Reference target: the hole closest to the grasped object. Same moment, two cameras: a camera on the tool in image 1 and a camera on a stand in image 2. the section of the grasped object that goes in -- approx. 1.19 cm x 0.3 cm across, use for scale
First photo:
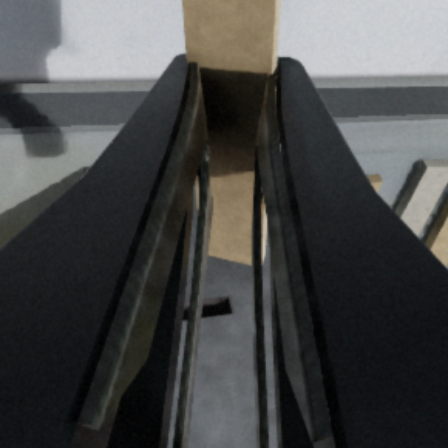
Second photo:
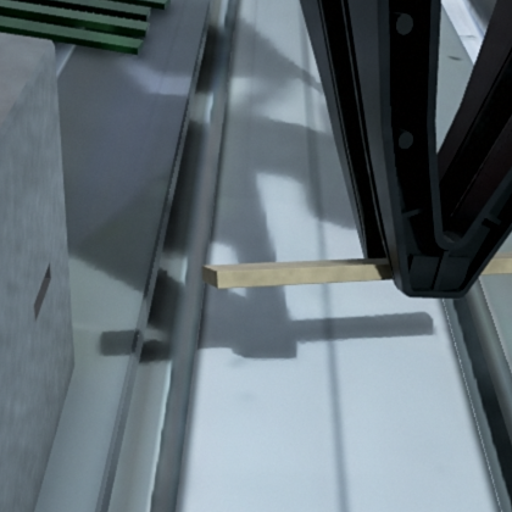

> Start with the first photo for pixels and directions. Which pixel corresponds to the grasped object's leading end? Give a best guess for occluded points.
[232, 254]
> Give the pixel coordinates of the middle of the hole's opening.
[201, 308]
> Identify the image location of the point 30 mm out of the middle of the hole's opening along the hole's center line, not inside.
[230, 219]
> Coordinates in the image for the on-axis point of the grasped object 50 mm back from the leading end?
[229, 60]
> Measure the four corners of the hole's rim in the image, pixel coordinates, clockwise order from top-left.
[171, 304], [228, 296], [232, 313], [174, 321]
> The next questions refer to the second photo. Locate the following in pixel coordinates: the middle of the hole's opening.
[42, 291]
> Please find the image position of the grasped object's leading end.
[207, 276]
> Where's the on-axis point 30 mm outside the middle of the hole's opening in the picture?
[209, 308]
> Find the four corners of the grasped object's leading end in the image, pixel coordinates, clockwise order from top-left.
[201, 265], [212, 272], [213, 289], [202, 281]
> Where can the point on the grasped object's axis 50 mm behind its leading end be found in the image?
[454, 264]
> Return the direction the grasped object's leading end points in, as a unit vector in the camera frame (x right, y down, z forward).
[-0.95, 0.09, -0.29]
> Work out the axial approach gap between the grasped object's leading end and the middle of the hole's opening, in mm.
29 mm
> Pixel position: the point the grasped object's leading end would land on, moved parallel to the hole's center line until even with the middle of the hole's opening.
[41, 258]
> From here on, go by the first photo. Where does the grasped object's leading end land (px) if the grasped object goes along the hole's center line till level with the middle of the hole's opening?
[203, 340]
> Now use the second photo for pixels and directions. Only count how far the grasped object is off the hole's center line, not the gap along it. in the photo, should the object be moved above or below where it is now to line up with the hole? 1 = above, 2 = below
2
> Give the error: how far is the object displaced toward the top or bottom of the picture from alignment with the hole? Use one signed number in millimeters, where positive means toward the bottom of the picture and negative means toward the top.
-6 mm
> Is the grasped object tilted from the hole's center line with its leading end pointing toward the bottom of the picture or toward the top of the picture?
Down
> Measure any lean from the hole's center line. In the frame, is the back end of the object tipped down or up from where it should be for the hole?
up
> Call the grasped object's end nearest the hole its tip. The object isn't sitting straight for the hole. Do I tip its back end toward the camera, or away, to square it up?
Toward
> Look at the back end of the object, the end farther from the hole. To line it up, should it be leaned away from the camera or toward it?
Toward it
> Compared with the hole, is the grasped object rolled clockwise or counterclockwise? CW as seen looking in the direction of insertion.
Clockwise
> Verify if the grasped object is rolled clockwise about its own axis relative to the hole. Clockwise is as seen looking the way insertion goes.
Yes
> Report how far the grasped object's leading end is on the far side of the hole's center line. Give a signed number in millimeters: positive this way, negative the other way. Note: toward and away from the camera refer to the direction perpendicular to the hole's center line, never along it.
-3
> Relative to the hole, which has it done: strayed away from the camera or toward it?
toward
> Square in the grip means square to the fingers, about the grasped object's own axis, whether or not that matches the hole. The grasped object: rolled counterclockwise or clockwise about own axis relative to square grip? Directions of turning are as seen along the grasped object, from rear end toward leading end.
Clockwise
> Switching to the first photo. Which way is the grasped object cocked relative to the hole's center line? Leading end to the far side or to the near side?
Far side
